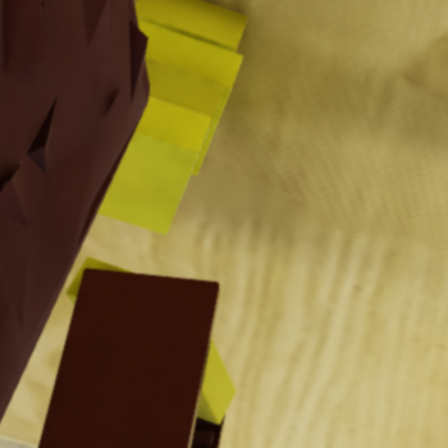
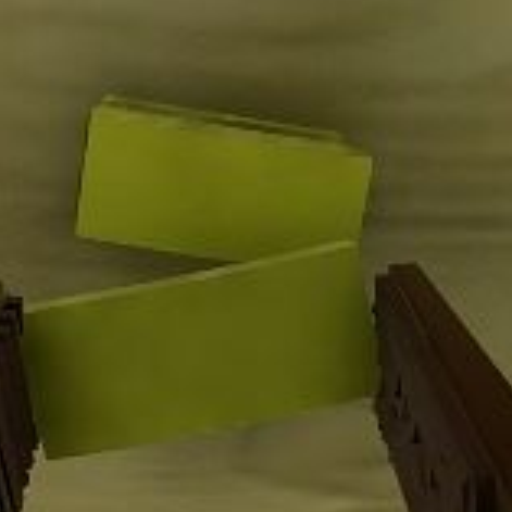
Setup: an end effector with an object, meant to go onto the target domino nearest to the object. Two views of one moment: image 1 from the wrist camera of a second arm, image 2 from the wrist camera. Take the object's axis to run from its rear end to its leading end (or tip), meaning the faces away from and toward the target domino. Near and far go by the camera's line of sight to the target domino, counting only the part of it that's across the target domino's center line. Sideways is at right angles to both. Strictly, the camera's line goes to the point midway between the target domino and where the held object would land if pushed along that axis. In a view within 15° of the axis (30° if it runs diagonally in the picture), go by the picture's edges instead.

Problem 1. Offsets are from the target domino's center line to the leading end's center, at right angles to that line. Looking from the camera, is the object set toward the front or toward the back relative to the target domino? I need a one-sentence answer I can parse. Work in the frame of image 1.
It is set toward the back.
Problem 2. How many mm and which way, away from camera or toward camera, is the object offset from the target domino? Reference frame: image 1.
1.2 mm away from the camera.
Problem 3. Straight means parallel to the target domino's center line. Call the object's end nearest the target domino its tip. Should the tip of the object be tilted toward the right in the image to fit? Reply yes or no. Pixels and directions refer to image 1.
no
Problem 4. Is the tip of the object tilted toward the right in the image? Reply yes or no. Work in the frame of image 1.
yes
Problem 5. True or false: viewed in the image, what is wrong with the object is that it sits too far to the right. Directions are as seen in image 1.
True
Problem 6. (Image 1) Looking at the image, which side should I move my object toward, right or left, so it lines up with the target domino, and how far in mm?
Left, 15.5 mm
